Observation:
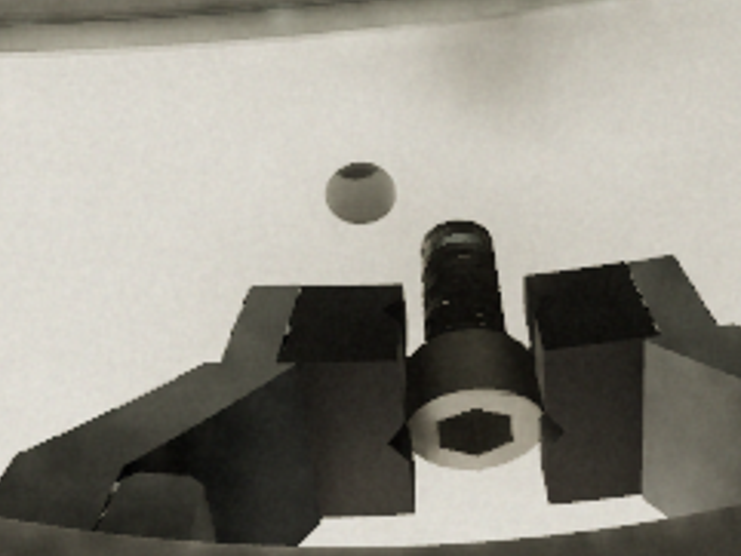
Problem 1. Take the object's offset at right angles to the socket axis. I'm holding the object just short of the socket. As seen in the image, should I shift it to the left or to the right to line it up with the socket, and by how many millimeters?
To the left, 10 mm

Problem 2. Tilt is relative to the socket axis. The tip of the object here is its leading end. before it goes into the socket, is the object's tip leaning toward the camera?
yes

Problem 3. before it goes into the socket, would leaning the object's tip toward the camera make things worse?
yes

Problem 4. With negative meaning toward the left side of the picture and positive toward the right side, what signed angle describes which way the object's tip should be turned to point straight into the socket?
-7°

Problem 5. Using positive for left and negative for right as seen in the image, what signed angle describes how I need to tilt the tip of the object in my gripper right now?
7°

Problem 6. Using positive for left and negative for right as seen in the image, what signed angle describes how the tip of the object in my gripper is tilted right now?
-7°
